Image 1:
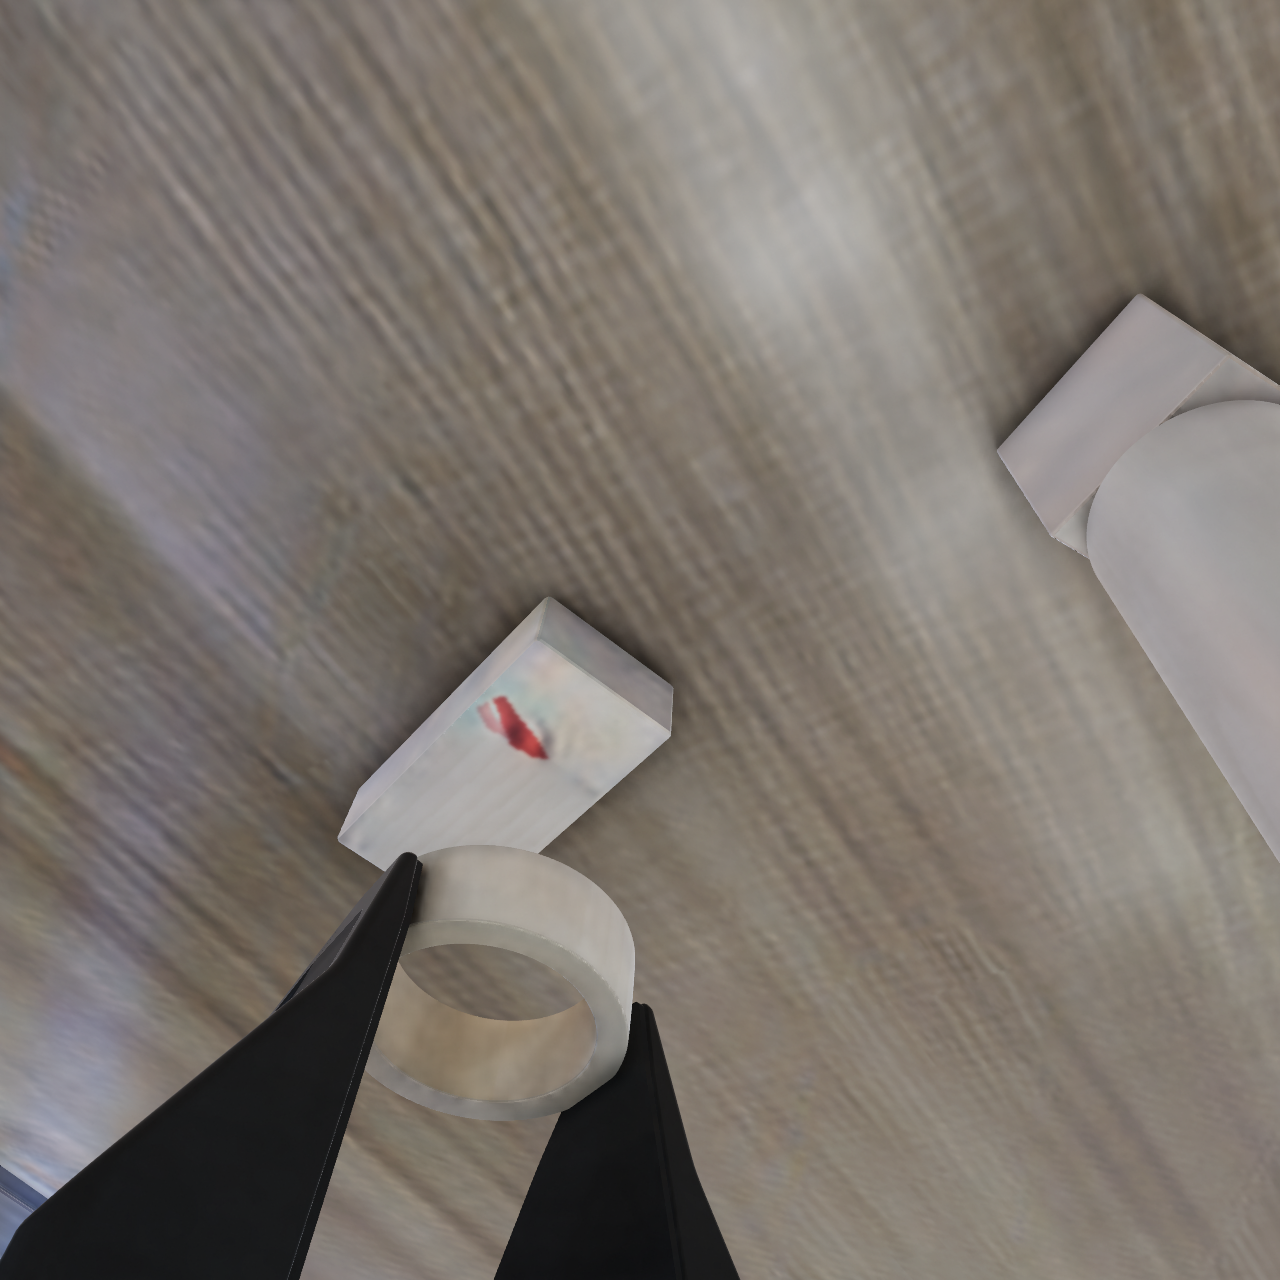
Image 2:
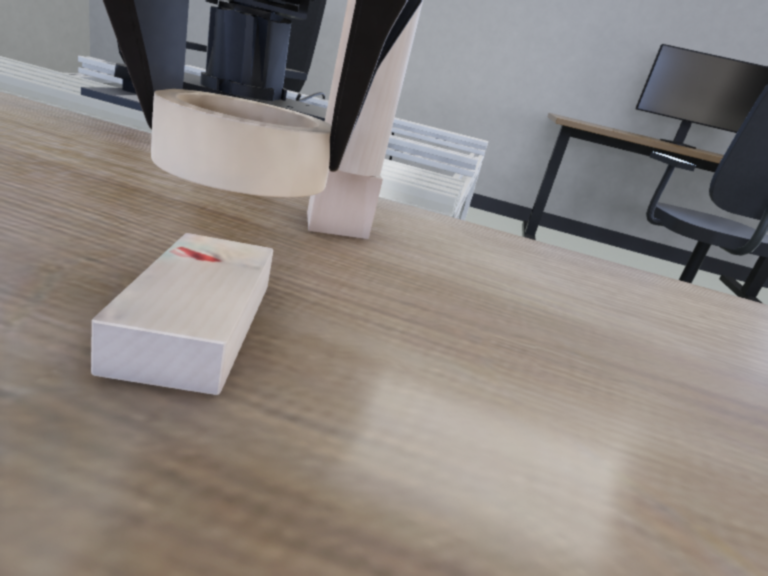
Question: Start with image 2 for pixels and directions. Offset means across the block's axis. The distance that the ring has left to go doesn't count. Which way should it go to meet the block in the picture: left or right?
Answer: Left
